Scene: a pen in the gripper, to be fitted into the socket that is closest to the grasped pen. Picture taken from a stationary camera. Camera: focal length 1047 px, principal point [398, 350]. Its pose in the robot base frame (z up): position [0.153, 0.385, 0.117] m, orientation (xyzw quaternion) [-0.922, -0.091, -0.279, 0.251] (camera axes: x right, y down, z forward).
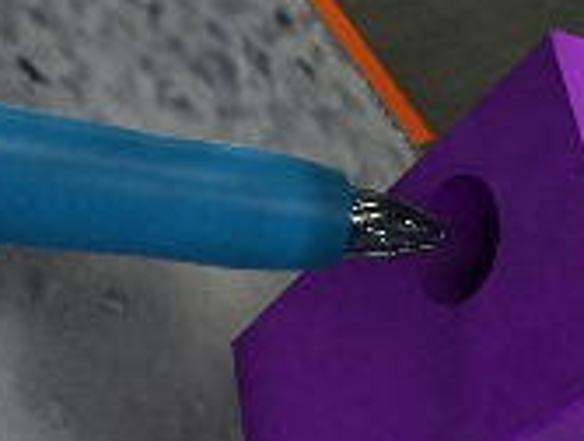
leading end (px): [437, 234]
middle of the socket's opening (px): [455, 240]
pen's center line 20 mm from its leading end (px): [252, 209]
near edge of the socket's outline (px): [497, 249]
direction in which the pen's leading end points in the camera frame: [0.86, 0.05, 0.51]
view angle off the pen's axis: 58°
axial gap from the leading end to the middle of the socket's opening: 2.1 mm
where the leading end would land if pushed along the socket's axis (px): [453, 237]

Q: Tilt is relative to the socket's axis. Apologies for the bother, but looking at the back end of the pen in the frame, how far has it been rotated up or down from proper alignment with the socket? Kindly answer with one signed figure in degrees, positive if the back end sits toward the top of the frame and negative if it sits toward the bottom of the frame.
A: -3°

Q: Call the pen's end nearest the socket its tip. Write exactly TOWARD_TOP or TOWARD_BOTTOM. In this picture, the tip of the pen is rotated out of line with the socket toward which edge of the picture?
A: TOWARD_TOP

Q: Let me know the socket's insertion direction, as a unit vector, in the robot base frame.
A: [0.97, 0.24, 0.00]

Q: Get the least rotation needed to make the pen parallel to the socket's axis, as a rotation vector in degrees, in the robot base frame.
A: [-1, 5, 0]

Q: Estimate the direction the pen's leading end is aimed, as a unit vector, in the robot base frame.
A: [0.97, 0.24, 0.09]

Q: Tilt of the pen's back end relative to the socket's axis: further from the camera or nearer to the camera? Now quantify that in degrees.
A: 4° further

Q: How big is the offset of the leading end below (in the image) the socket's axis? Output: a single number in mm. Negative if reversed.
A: -0.3

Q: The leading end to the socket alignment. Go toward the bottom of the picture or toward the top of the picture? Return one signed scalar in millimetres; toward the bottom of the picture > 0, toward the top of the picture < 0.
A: 0.3
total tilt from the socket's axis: 5°
